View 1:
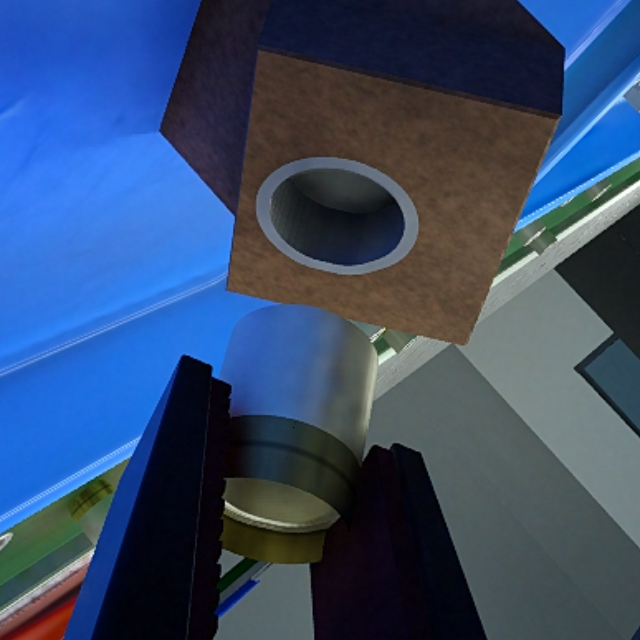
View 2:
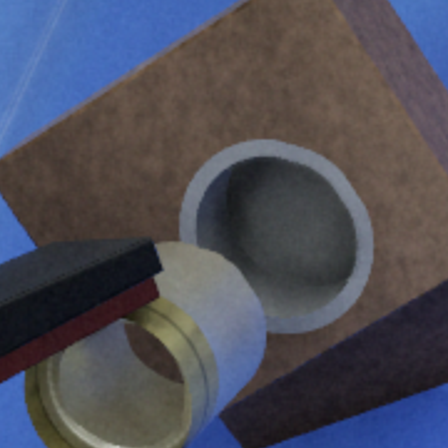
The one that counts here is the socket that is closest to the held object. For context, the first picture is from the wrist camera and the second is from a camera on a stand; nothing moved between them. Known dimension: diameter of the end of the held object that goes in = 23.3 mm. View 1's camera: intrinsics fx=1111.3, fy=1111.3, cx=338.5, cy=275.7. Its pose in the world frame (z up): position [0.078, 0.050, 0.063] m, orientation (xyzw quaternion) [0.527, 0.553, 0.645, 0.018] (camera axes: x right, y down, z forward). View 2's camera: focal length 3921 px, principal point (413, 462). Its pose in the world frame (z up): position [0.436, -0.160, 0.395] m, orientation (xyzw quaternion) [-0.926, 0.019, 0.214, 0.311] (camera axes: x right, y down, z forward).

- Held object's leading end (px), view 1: (304, 351)
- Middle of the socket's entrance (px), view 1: (336, 219)
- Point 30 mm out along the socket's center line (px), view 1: (305, 352)
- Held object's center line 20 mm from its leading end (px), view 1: (279, 461)
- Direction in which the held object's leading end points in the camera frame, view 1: [0.16, -0.74, 0.65]
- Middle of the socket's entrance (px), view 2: (275, 237)
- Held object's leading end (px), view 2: (185, 322)
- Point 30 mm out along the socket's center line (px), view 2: (207, 306)
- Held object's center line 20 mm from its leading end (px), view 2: (134, 372)
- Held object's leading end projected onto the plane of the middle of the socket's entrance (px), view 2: (260, 248)
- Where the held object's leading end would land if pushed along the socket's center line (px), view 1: (338, 207)
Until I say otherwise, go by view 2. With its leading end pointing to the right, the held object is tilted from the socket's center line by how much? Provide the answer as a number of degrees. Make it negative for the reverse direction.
0
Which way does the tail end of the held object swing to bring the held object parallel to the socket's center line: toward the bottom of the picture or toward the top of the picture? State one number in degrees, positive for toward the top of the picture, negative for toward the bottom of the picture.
0
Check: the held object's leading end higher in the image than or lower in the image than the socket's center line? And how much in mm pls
Lower, 2 mm
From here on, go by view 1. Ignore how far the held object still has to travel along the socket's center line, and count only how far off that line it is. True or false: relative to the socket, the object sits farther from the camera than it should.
False
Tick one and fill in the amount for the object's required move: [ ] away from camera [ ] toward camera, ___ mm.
Away from camera, 3 mm
